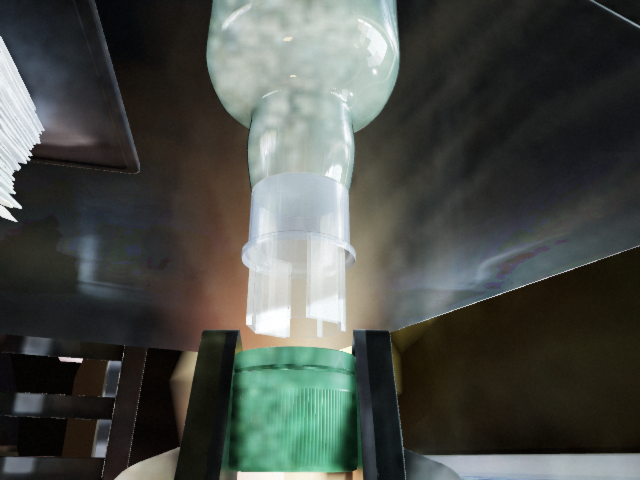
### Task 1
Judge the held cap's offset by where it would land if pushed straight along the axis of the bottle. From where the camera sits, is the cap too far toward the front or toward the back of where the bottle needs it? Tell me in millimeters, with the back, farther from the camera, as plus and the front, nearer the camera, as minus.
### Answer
+3 mm
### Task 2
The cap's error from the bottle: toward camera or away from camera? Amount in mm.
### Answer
Away from camera, 3 mm.
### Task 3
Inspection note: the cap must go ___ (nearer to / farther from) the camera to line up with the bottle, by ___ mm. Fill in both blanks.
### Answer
Nearer to, 3 mm
